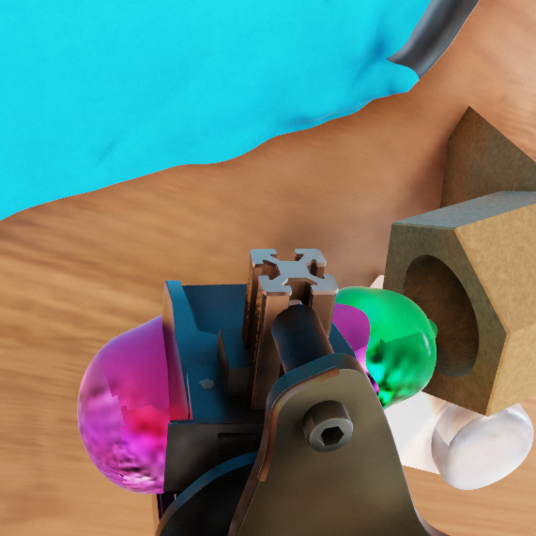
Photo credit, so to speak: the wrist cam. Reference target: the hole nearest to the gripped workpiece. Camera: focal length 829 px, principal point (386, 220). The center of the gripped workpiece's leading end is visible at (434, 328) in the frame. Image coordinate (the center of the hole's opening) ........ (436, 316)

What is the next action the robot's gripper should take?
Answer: Swing the gripped workpiece's tail end 4° toward the bottom of the picture, pivoting on its leading end. Shift the gripped workpiece 2 mm toward the top of the picture. Then guide it straight in.
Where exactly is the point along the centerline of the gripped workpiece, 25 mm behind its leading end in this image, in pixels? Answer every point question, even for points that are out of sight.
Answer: (336, 357)
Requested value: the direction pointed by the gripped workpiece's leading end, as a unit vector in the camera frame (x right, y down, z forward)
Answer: [0.84, -0.17, 0.51]
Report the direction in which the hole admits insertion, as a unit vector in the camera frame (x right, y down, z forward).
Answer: [0.83, -0.24, 0.51]
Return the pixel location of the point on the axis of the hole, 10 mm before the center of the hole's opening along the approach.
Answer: (400, 330)
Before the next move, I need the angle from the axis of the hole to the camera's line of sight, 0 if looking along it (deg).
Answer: 58
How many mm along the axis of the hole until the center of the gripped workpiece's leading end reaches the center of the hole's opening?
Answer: 2 mm
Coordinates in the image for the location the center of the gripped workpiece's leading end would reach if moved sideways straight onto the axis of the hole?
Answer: (429, 319)
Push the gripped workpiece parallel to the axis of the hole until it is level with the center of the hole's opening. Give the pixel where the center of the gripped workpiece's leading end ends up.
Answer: (440, 326)
